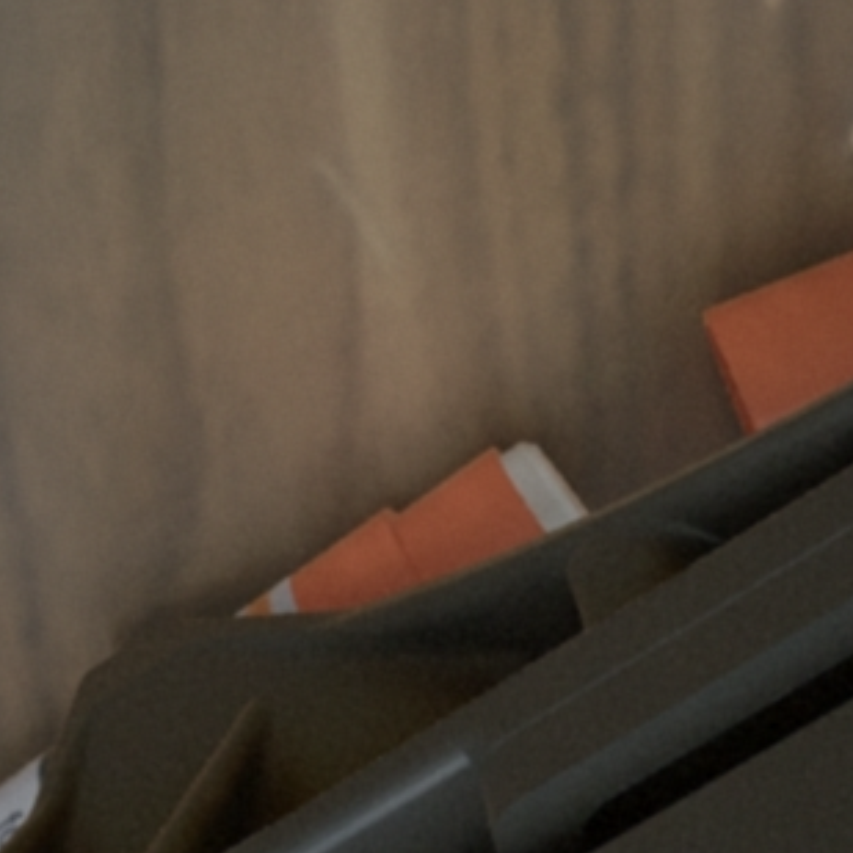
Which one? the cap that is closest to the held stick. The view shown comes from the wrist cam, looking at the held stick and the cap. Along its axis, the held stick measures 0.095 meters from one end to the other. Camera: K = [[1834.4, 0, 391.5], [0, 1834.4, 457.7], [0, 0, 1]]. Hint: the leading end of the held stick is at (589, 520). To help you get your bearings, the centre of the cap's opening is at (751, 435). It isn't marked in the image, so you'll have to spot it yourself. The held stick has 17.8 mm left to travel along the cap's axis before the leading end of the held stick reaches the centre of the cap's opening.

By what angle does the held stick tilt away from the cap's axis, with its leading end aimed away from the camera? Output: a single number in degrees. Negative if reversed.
0.7
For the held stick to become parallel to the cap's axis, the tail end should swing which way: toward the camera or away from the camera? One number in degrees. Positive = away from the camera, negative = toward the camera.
0.7
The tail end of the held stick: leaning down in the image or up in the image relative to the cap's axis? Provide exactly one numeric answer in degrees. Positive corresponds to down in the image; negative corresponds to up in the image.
14.0
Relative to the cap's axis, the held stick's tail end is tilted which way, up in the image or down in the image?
down
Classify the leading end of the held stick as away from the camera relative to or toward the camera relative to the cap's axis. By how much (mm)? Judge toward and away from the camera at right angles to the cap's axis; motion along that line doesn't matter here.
Unclear from this view: somewhere between 16.0 mm toward and 9.0 mm away. I'd look again from closer, or from another side.
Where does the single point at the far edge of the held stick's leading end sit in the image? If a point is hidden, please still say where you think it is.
(593, 519)
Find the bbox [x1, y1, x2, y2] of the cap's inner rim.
[706, 323, 798, 548]
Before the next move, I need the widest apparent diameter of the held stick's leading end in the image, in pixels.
210 px
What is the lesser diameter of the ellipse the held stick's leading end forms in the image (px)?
9 px
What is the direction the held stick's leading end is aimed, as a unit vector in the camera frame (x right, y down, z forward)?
[0.81, -0.58, -0.11]
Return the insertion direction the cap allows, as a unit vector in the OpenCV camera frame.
[0.92, -0.37, -0.14]
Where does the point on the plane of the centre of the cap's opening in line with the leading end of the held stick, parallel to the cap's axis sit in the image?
(758, 455)
